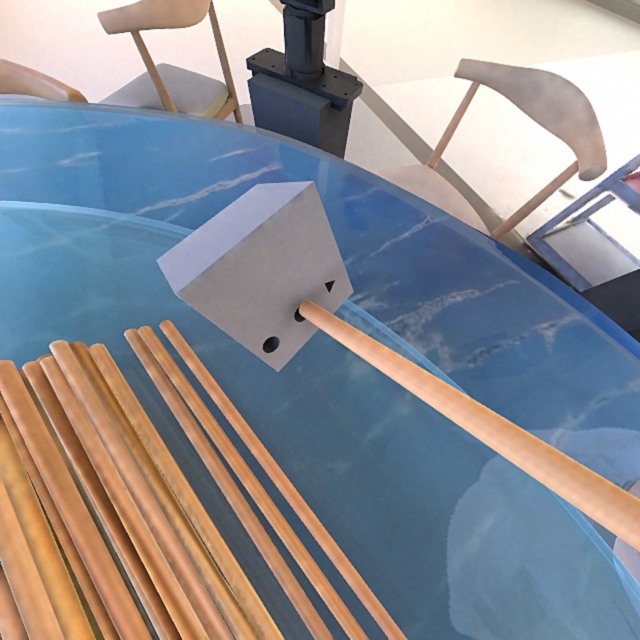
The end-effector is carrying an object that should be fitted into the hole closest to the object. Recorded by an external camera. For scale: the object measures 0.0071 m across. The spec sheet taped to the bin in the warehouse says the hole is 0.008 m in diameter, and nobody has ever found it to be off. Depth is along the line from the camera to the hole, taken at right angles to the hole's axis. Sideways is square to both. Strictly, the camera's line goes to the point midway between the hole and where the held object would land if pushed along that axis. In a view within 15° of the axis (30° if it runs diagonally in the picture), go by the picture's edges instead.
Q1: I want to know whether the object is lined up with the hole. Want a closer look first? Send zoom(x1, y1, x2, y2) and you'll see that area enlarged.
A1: zoom(260, 250, 360, 350)
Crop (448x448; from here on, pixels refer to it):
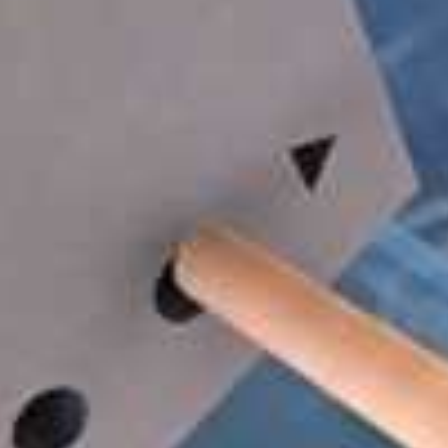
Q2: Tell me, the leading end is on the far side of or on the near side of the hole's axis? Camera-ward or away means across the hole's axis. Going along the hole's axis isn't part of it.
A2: near side
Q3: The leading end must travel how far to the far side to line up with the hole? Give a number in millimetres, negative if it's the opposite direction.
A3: 2.9
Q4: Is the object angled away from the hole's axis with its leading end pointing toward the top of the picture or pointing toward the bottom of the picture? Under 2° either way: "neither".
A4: neither
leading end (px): (203, 258)
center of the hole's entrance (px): (187, 286)
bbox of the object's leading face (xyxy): [171, 223, 233, 293]
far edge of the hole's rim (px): (211, 301)
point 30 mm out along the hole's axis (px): (413, 436)
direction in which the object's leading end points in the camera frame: [-0.64, -0.42, 0.64]
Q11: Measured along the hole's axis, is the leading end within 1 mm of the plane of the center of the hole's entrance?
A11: no
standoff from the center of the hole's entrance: 2.7 mm
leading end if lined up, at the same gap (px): (204, 297)
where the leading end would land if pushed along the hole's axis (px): (186, 248)
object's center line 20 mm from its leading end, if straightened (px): (351, 351)
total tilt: 1°
